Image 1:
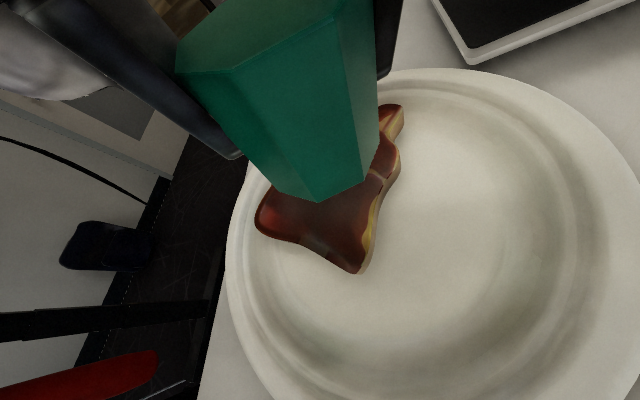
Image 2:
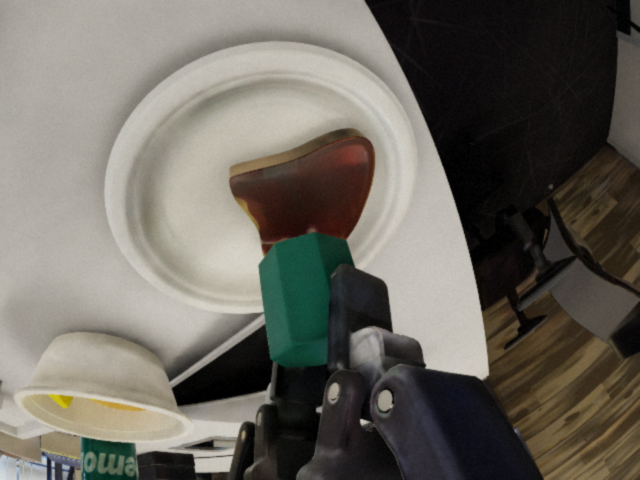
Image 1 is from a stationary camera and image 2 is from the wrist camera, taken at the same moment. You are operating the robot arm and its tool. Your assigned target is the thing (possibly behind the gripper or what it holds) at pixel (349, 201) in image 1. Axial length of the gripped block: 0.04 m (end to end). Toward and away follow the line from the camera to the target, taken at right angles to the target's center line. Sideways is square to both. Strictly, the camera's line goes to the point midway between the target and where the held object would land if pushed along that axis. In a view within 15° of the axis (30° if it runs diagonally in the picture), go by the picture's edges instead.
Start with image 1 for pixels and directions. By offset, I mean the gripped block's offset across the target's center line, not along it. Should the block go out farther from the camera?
No
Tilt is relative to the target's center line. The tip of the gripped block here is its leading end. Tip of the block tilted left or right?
Left
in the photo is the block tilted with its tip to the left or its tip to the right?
left
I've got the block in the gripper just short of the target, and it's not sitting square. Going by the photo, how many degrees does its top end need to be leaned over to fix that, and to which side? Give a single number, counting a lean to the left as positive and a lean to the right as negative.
10.5°
